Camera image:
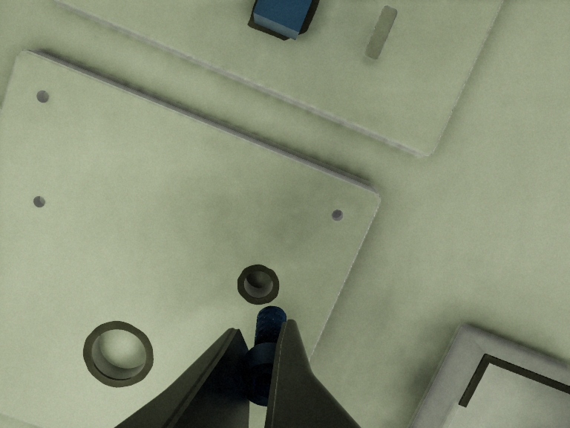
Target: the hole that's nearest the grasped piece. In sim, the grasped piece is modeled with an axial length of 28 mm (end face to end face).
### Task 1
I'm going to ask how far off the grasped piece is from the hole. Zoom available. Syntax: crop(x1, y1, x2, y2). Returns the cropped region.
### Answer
crop(200, 260, 350, 410)
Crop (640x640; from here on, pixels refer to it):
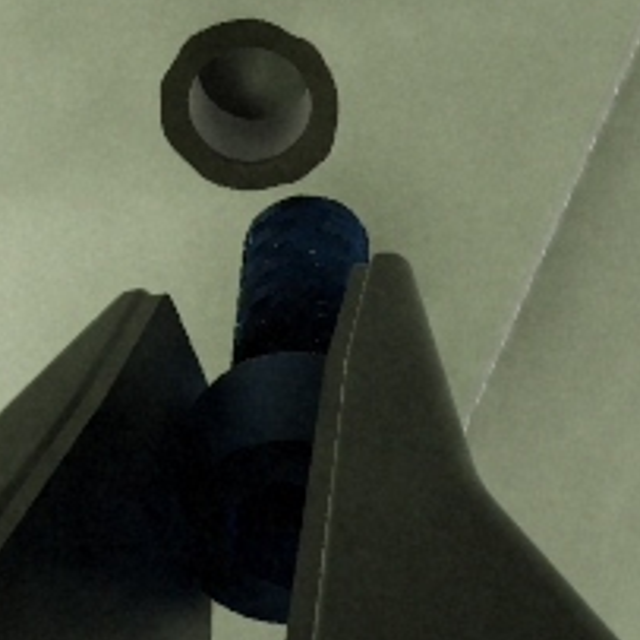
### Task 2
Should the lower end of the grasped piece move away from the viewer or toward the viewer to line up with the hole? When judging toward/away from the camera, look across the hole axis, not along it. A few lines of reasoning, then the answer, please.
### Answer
Leading end at (306, 243), hole at (249, 106)
Gap along the axis ≈ 12.2 mm
Pushed straight in, it lands at (309, 177)
Its miss has a component of 65.5 px away from the viewer
Scale that way ≈ 13.34 px/mm
Offset = 65.5 / 13.34 = 4.9 mm
So: Toward
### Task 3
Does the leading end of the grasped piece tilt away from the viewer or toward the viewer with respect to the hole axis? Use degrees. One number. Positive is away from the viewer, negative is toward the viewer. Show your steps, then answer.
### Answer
Leading end at (306, 243)
20 mm back along its center line: (294, 439)
If it were straight, that would be at (300, 380)
The difference has a component of 62.4 px away from the viewer
At about 16.08 px/mm, that's 62.4 / 16.08 = 3.9 mm
Its rear end leans asin(3.9 / 20) = 11° that way, so its leading end points toward the viewer
So: -11
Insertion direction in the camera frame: [-0.01, -0.20, 0.98]
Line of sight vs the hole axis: 19°
